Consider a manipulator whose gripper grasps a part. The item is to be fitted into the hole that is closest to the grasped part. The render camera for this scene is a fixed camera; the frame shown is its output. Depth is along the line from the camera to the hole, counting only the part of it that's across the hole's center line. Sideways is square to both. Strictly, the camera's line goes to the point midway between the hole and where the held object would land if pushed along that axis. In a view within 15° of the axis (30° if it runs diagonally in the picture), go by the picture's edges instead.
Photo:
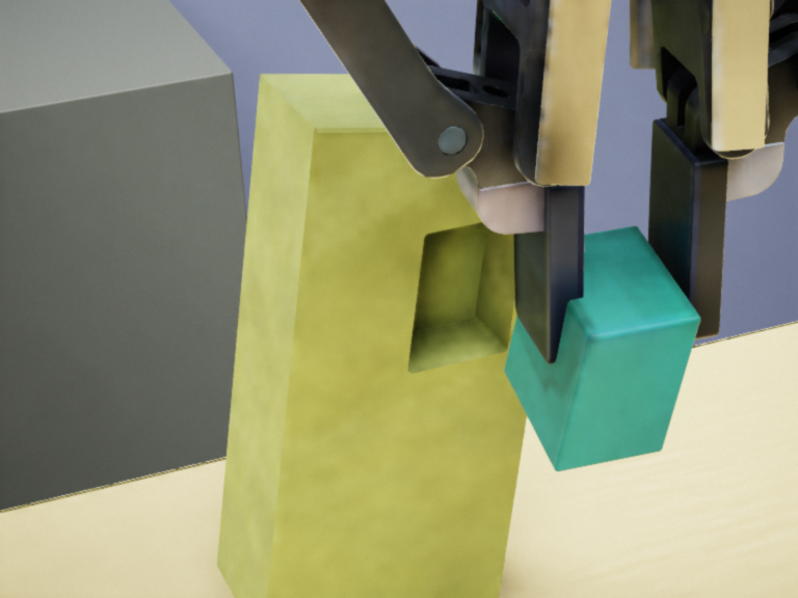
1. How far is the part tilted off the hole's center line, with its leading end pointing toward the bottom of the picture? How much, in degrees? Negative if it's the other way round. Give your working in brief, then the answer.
Leading end at (568, 298)
30 mm back along its center line: (623, 386)
If it were straight, that would be at (638, 362)
The difference has a component of 27.9 px toward the bottom of the picture
At about 5.39 px/mm, that's 27.9 / 5.39 = 5.2 mm
Its back end leans asin(5.2 / 30) = 10° that way, so its leading end points toward the top of the picture
Answer: -10
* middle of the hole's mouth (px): (467, 294)
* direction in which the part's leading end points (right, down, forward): [-0.27, -0.55, 0.79]
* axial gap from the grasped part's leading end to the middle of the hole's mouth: 32.3 mm
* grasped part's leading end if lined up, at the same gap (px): (529, 357)
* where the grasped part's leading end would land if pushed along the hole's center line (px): (503, 238)
